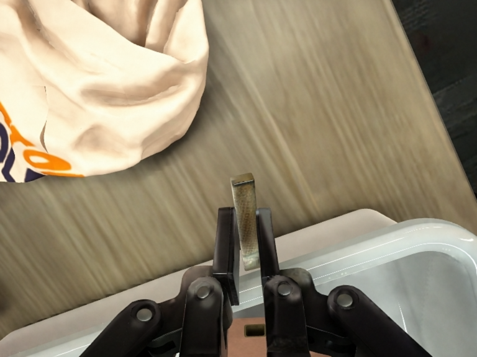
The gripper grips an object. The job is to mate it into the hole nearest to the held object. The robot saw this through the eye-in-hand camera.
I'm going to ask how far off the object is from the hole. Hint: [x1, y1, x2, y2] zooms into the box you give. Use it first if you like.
[190, 197, 350, 357]
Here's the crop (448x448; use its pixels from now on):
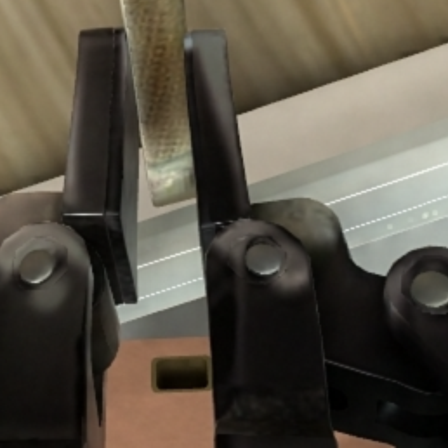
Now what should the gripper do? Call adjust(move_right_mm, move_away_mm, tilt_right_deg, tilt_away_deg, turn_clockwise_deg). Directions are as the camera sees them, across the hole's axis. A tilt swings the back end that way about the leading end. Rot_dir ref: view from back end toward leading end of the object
adjust(-1.7, 2.4, 1, 8, 13)
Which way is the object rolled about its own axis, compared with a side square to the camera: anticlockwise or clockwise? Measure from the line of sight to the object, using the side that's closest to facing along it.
Anticlockwise
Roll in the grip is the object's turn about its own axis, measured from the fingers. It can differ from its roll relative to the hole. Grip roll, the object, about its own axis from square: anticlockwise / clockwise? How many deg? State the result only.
14 deg anticlockwise
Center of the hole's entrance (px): (181, 373)
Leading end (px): (174, 192)
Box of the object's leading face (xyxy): [147, 175, 202, 209]
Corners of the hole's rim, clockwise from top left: (155, 360), (206, 357), (208, 388), (156, 390)
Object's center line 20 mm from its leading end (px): (166, 124)
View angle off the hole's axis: 32 deg
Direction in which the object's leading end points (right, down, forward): [0.10, 0.75, 0.66]
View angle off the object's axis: 34 deg
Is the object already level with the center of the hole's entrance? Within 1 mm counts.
No
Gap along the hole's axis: 60 mm
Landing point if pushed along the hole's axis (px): (190, 383)
